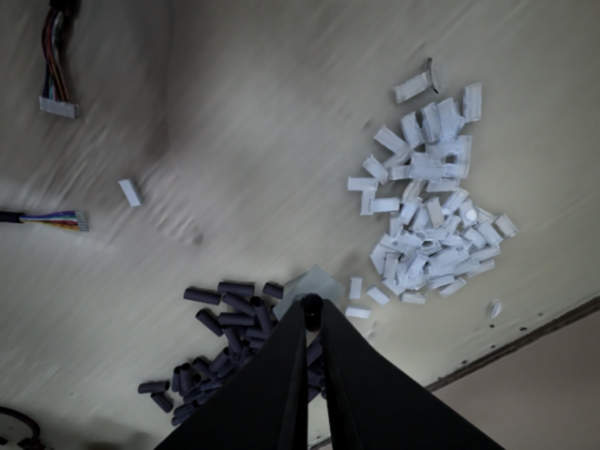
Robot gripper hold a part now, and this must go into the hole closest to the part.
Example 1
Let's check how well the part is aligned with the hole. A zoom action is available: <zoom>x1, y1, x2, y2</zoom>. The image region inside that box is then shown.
<zoom>240, 230, 380, 370</zoom>
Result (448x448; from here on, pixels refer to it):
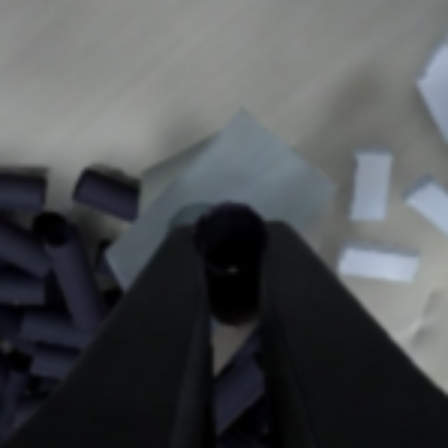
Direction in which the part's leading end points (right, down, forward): [0.06, 0.55, 0.83]
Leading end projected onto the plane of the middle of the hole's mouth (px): [234, 310]
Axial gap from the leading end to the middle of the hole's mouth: 8.4 mm

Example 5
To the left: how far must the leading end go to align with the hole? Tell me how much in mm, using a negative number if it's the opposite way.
3.6

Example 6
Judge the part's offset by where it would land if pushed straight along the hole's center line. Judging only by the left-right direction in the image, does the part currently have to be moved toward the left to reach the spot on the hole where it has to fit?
Yes
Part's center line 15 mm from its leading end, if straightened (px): [234, 258]
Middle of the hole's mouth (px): [201, 237]
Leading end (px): [234, 294]
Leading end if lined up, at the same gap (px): [199, 216]

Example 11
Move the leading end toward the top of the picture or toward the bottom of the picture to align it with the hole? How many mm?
8.2 mm up
